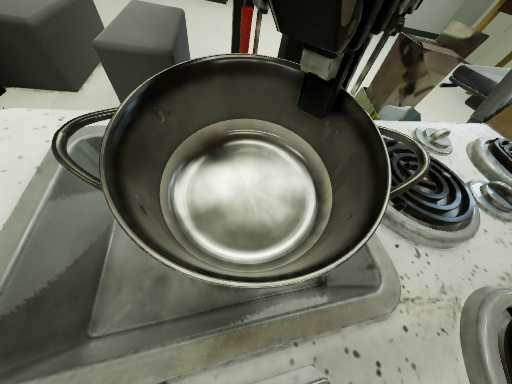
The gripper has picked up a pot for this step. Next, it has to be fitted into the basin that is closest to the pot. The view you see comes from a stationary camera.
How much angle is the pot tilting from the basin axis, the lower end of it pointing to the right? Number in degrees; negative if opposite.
4
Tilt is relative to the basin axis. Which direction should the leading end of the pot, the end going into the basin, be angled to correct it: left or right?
left
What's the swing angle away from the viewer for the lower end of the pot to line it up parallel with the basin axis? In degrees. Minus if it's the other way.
-8
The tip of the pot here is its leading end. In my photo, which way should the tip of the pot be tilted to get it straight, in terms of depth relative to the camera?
Toward the camera
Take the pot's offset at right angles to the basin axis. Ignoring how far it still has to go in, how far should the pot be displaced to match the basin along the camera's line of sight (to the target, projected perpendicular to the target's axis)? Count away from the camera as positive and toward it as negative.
-9 mm
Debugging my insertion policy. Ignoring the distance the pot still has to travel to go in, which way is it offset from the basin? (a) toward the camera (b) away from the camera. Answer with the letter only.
b
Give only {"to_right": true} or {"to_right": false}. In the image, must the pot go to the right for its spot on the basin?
{"to_right": false}
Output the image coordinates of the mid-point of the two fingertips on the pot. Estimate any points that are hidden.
(316, 105)
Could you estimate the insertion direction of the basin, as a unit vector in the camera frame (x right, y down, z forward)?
[-0.16, 0.55, 0.82]
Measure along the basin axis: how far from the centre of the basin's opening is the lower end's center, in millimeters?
10 mm
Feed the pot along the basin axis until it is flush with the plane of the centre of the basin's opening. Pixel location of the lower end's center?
(246, 197)
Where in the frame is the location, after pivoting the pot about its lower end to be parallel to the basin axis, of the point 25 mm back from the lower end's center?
(253, 169)
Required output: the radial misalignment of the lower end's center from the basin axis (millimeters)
25
